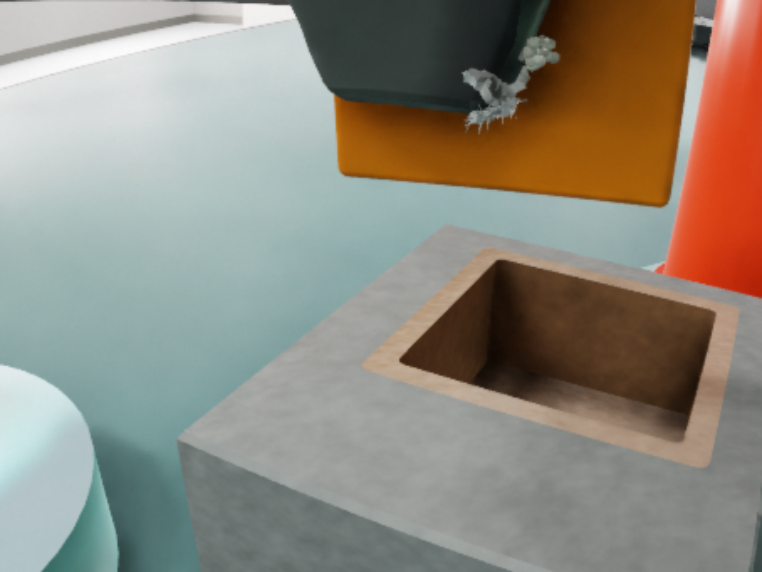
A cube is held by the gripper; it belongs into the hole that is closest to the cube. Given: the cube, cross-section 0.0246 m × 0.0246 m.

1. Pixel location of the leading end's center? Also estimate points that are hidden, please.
(518, 134)

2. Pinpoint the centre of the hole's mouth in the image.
(575, 334)

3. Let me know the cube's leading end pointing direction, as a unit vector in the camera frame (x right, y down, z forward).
[0.00, 0.85, 0.53]

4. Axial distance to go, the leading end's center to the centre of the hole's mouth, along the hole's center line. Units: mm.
21.9 mm

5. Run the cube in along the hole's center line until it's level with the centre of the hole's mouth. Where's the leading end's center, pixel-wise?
(496, 353)

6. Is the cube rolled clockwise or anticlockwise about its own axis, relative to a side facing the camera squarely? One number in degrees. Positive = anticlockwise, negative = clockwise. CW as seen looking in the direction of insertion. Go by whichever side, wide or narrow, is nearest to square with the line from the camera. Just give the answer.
-6

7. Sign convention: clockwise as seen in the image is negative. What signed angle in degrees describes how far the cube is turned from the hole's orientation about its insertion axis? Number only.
13

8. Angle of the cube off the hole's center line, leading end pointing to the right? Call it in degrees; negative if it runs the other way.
2

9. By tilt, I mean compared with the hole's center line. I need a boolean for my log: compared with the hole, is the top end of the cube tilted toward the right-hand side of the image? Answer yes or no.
no

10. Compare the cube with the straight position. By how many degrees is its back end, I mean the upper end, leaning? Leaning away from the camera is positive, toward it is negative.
-6°

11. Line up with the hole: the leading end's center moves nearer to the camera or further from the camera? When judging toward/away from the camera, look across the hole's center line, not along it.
further

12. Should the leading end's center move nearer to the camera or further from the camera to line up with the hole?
further

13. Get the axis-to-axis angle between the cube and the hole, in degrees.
6 deg
